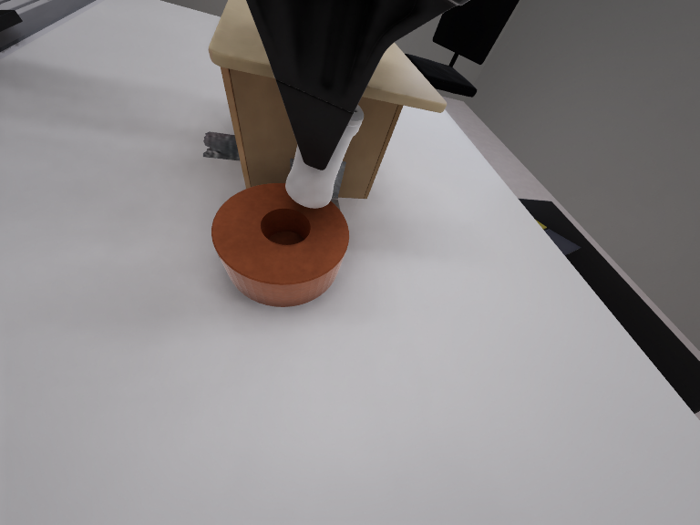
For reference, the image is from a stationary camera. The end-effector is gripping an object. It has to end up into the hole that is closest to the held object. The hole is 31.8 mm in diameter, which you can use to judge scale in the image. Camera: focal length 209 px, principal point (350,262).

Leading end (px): (308,192)
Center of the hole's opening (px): (286,225)
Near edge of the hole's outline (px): (284,245)
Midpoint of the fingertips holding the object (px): (320,148)
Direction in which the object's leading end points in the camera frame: [-0.38, 0.51, 0.77]
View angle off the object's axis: 50.9°
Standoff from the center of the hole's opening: 14.8 mm
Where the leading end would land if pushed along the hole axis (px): (307,208)
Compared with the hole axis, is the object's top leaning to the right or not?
Yes
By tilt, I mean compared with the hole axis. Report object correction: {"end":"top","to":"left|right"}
{"end":"top","to":"left"}
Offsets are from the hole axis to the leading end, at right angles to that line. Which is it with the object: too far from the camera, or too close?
Too far from the camera, 17.6 mm.
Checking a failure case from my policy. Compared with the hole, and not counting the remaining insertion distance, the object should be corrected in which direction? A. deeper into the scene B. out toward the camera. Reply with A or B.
B
